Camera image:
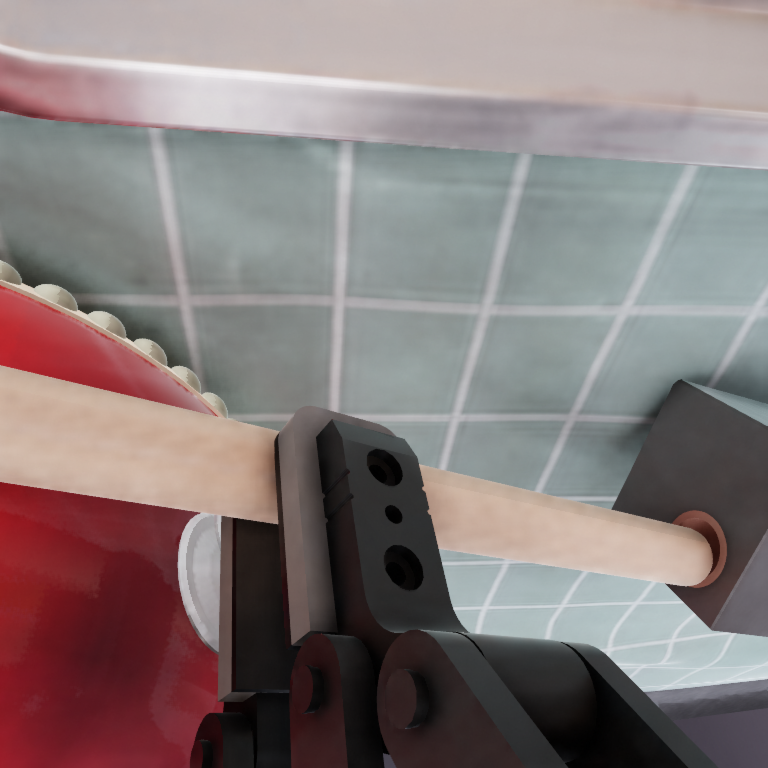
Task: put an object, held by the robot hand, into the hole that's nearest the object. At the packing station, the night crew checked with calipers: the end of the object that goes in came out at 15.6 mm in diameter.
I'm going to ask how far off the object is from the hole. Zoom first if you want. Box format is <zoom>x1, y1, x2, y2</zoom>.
<zoom>498, 410, 768, 680</zoom>
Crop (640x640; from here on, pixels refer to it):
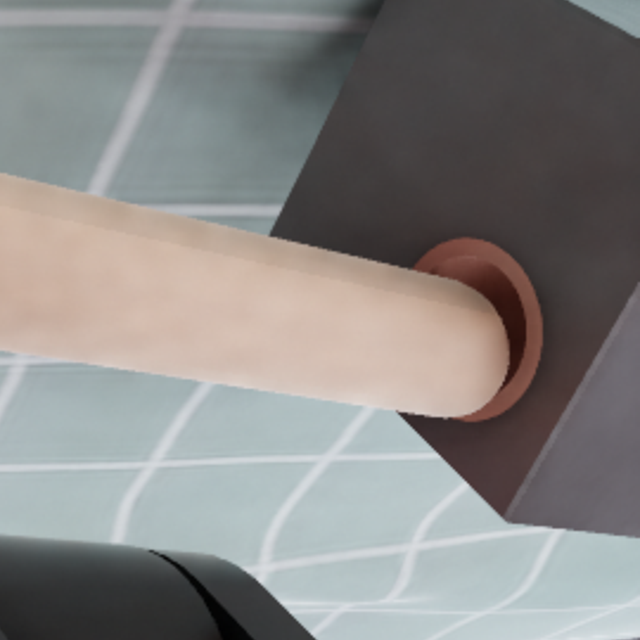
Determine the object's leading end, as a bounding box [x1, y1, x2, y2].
[398, 286, 516, 414]
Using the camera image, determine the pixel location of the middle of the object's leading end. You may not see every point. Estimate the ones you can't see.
[455, 349]
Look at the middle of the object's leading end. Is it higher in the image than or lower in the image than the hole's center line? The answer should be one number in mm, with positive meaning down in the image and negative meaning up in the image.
2.6
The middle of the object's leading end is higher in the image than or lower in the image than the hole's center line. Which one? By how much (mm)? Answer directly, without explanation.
Lower, 2.6 mm
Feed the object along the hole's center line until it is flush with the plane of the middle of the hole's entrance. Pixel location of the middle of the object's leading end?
[468, 352]
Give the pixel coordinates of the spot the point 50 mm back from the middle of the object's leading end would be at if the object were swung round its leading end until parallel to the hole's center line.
[96, 290]
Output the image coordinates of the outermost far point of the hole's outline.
[409, 319]
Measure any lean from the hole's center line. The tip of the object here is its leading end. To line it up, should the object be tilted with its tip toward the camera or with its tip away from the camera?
Tilt it 11.7° with its tip toward the camera.
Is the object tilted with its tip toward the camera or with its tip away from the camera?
It's tilted 11.7° with its tip away from the camera.
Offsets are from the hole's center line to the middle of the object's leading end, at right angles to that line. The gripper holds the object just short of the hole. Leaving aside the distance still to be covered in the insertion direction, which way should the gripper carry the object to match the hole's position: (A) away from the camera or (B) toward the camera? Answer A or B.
A
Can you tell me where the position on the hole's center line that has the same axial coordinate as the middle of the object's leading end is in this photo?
[452, 325]
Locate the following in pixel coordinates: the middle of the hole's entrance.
[465, 328]
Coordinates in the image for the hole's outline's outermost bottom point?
[459, 401]
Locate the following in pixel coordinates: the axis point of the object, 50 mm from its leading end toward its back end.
[167, 293]
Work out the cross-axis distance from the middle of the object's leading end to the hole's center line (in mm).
2.7 mm
